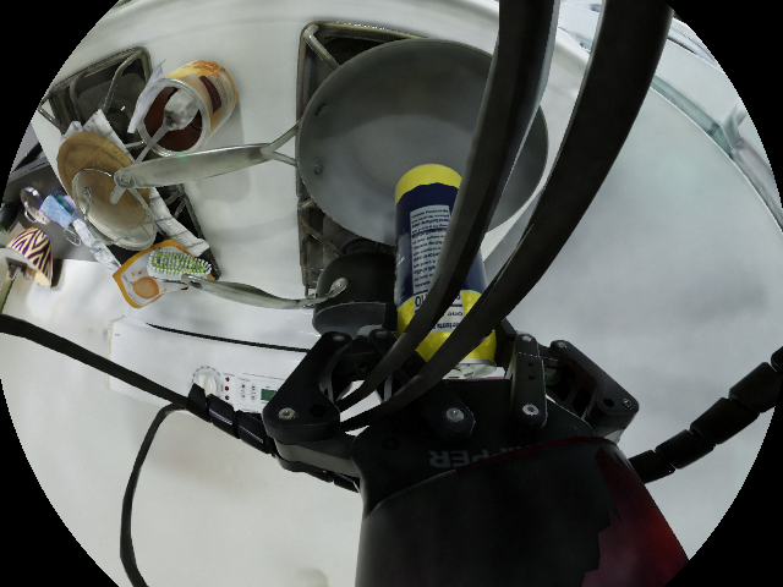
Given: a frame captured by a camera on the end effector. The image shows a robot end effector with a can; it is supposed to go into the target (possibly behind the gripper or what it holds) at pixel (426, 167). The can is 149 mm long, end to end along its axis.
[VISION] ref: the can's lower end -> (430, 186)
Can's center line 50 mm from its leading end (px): (435, 232)
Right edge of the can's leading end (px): (459, 183)
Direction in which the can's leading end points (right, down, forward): [0.01, -0.88, 0.47]
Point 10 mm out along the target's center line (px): (428, 174)
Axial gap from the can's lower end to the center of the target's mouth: 6.3 mm
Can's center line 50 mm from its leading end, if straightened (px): (436, 230)

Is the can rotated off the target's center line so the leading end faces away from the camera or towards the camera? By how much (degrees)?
Towards, 1.2°

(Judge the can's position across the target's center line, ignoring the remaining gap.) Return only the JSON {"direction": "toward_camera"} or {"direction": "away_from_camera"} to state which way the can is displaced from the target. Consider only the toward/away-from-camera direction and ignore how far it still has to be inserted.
{"direction": "away_from_camera"}

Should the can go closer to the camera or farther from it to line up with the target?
Closer
